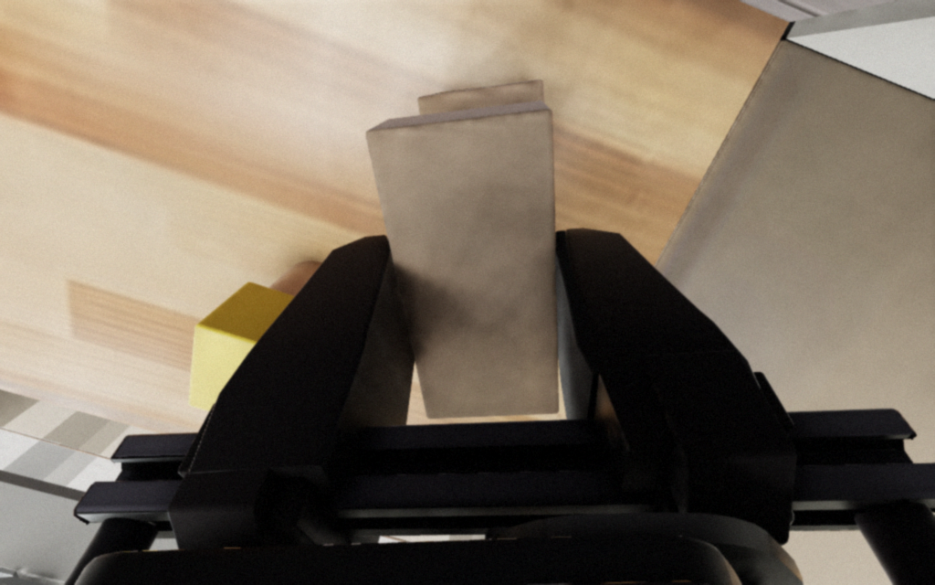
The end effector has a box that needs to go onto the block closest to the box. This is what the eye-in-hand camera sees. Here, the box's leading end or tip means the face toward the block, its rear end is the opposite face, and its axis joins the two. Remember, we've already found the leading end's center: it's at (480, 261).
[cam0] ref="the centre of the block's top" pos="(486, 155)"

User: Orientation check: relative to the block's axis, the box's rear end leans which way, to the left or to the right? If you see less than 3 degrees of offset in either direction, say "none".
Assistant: none
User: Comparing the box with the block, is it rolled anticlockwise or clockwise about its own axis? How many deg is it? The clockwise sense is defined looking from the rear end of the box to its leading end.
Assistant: Clockwise, 1 degree
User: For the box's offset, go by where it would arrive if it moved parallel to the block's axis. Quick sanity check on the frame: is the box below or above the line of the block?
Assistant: Below
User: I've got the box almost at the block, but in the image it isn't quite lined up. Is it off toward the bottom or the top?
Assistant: bottom
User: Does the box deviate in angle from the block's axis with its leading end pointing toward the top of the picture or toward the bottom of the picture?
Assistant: Up
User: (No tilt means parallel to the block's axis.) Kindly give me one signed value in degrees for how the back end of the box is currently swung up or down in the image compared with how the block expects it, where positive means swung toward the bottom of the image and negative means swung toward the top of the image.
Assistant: +3°
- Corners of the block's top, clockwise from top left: (415, 96), (545, 78), (550, 209), (435, 222)
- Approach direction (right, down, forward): [0.04, -0.44, 0.90]
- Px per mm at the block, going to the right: 4.1
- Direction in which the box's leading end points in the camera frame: [0.07, -0.48, 0.88]
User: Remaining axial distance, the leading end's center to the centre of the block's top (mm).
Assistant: Can't tell exactly from nearly end-on: probably 20 to 32 mm. A side view would settle it.
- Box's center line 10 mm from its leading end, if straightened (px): (479, 281)
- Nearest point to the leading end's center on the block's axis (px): (486, 174)
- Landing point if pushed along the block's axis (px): (481, 227)
